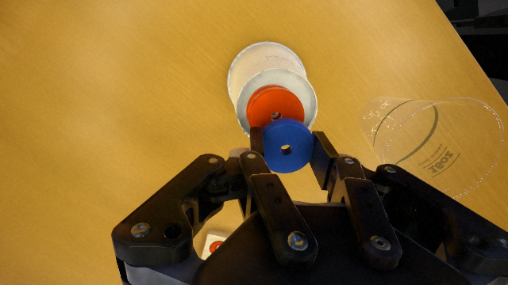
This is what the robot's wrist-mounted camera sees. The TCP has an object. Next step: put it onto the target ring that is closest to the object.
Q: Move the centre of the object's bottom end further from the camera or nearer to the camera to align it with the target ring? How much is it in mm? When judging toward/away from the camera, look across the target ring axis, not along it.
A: 17.5 mm nearer
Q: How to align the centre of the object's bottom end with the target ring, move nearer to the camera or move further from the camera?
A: Nearer
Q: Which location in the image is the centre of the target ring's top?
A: (276, 118)
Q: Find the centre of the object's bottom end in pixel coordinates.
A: (284, 143)
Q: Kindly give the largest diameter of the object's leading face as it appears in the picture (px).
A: 56
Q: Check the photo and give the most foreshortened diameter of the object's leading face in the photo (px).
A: 48
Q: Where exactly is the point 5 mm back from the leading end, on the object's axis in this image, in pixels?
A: (285, 146)
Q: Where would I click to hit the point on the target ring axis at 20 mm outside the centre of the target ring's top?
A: (280, 127)
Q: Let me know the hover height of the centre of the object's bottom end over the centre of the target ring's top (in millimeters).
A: 3.1
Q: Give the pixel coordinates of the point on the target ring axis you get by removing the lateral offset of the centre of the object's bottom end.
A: (277, 119)
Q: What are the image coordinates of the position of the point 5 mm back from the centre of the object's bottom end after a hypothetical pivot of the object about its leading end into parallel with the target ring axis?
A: (285, 145)
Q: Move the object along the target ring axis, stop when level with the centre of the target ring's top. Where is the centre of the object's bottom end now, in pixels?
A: (283, 141)
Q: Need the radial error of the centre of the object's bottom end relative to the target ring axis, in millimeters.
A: 17.5
